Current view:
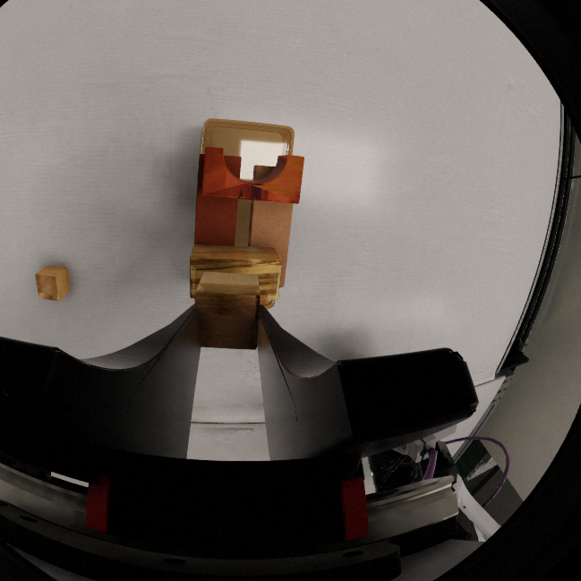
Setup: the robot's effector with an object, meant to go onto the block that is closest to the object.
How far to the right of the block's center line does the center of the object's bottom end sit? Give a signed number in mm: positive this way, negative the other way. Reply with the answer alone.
-4
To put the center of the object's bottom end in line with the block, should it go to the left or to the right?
Right
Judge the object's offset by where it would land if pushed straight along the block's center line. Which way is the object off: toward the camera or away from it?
Toward the camera, 3 mm.
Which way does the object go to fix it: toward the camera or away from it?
Away from the camera, 3 mm.
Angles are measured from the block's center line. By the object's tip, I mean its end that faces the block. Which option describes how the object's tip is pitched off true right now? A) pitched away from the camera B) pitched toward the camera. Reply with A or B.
A
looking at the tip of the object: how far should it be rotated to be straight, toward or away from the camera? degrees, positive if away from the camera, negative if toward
-3°
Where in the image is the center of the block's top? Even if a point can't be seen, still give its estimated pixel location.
[235, 280]
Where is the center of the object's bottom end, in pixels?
[230, 297]
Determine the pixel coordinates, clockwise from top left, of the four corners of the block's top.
[189, 257], [283, 259], [278, 300], [189, 299]
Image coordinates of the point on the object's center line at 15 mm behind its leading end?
[228, 309]
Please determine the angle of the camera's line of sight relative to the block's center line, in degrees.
23
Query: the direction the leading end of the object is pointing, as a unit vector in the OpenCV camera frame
[-0.05, -0.26, 0.96]
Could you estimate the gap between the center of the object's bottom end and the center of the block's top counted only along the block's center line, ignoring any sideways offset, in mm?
30
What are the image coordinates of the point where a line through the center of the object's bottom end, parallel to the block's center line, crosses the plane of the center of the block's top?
[228, 276]
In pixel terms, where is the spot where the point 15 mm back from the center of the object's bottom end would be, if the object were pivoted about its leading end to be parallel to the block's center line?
[231, 310]
